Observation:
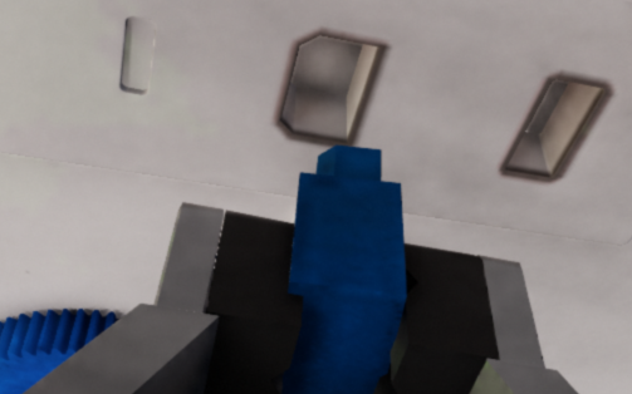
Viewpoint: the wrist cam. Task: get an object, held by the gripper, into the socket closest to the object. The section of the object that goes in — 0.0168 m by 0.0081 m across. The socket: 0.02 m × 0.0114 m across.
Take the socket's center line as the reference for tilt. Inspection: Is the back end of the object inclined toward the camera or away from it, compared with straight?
The back end is inclined 6° toward the camera.

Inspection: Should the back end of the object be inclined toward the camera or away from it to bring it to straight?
The back end should be inclined 6° away from the camera.

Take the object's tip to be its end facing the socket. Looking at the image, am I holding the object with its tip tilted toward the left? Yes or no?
No

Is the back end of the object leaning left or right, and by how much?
Left, 2°

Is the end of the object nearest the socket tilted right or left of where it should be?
right

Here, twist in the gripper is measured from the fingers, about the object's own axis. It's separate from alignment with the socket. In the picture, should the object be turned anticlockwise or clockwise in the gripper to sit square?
clockwise

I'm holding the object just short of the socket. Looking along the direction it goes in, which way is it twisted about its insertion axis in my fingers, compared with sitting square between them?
Counterclockwise

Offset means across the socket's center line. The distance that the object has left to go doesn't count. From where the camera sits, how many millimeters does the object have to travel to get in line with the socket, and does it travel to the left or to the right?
2.0 mm, to the left

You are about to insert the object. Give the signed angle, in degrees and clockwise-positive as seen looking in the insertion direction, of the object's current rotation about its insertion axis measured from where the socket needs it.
-6°

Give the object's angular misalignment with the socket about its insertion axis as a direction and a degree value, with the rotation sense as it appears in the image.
anticlockwise 6 deg

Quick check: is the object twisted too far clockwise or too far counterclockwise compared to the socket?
counterclockwise
